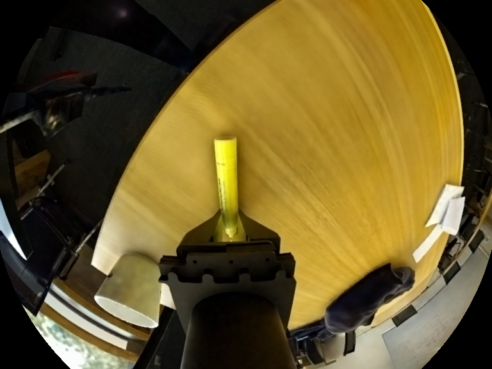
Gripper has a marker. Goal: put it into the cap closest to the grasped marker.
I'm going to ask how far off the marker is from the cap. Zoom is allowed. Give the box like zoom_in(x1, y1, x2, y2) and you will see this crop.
zoom_in(180, 180, 280, 280)
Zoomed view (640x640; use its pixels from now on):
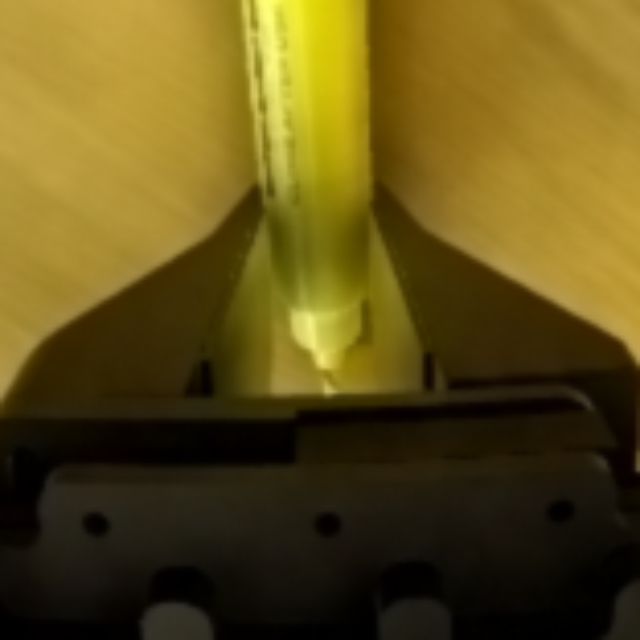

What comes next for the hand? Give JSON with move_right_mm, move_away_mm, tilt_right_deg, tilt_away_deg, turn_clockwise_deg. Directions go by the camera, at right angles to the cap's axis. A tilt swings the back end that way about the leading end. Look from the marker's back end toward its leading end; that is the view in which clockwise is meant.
{"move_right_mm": 6.4, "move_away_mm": -0.1, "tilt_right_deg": 0, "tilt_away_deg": -1, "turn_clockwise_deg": 0}
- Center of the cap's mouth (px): [366, 367]
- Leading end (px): [330, 367]
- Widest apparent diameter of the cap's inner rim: 72 px
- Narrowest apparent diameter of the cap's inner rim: 50 px
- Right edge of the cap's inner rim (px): [403, 364]
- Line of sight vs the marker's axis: 46 degrees
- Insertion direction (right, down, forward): [0.01, 0.89, 0.46]
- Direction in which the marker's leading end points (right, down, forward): [0.01, 0.89, 0.45]
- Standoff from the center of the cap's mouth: 1 mm
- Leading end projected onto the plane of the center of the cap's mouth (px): [330, 370]
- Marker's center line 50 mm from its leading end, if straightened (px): [309, 127]
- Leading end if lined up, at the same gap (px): [366, 364]
